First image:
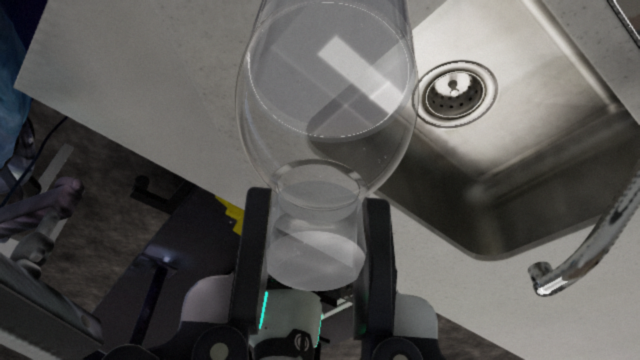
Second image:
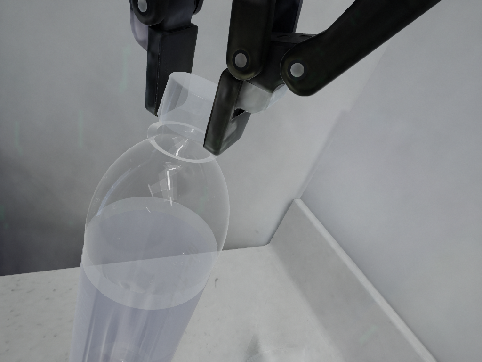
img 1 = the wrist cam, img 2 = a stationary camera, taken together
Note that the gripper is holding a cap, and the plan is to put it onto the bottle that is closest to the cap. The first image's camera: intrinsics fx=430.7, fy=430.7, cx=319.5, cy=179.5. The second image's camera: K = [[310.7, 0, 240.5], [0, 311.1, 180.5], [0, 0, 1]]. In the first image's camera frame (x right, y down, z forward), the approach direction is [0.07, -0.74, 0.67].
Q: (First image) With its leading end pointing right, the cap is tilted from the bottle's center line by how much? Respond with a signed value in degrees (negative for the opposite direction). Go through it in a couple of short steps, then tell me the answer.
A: Leading end at (316, 215)
10 mm back along its center line: (315, 241)
If it were straight, that would be at (313, 242)
The difference has a component of 1.8 px right
At about 3.44 px/mm, that's 1.8 / 3.44 = 0.5 mm
Its tail end leans asin(0.5 / 10) = 3° that way, so its leading end points left
=> -3
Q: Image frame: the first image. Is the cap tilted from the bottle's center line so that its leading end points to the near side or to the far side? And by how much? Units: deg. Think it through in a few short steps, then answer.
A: Leading end at (316, 215)
10 mm back along its center line: (315, 241)
If it were straight, that would be at (313, 242)
The difference has a component of 1.5 px to the near side
At about 1.92 px/mm, that's 1.5 / 1.92 = 0.8 mm
Its tail end leans asin(0.8 / 10) = 5° that way, so its leading end points to the far side
=> far side, 5°
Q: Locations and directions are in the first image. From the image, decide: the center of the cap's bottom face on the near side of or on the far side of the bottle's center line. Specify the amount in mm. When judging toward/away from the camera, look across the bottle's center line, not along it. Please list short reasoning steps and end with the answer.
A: The first image: leading end at (316, 215), bottle at (317, 199)
The second image: leading end at (190, 124), bottle at (185, 138)
Let g be the gap along the axis, d the offset away from the first image's camera, and s the offset to the right in the first image
s ≈ 0.1 mm
In the first image it looks 4.9 mm out along the axis: 0.78 g + 0.63 d = 4.9
In the second image it looks 6.5 mm out along the axis: 0.89 g - 0.4 d - 0.21 s = 6.5
Solving: g = 7.0 mm, d = -0.8 mm
=> near side, 0.8 mm
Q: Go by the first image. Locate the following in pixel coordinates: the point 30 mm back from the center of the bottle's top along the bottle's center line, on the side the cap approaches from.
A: (309, 284)
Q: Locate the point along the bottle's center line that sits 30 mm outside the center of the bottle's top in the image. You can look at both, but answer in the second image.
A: (204, 74)
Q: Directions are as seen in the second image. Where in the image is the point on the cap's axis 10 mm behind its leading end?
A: (198, 104)
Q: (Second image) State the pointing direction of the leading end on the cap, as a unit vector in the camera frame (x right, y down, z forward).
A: [-0.42, 0.79, 0.45]
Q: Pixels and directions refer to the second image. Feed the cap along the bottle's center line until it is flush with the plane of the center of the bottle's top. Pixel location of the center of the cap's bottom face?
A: (186, 137)
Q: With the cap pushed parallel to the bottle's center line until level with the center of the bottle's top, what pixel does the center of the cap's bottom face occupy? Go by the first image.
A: (317, 198)
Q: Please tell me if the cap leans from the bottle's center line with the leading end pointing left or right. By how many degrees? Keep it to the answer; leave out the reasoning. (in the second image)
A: left, 5°
